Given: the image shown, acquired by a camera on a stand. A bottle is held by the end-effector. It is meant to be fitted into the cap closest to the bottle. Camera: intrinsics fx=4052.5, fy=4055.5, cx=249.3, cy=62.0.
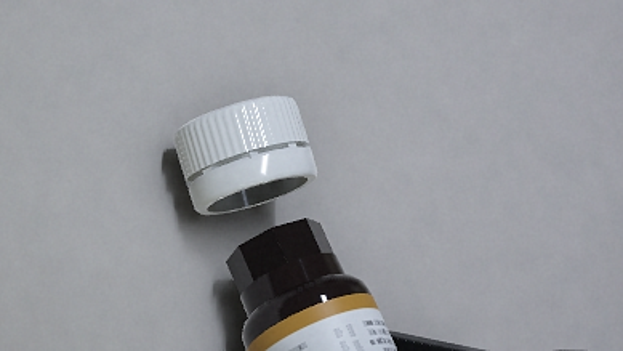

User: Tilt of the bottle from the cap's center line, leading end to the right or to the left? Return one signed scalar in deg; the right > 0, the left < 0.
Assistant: -7
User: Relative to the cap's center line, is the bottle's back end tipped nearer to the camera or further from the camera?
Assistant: nearer
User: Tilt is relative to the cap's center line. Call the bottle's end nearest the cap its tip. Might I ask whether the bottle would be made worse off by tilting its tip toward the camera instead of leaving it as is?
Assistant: No
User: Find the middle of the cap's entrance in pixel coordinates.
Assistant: (257, 194)
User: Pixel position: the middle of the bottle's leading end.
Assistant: (272, 241)
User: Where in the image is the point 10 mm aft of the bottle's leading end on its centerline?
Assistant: (295, 292)
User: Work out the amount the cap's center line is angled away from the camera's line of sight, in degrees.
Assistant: 80 degrees
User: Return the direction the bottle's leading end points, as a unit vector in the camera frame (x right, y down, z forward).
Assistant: [-0.39, -0.87, 0.31]
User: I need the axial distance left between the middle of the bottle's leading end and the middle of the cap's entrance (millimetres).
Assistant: 8.9 mm
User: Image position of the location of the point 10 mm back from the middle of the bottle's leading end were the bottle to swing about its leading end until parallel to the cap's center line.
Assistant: (289, 296)
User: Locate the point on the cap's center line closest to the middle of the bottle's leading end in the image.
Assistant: (272, 242)
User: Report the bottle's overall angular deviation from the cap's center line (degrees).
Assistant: 9 degrees
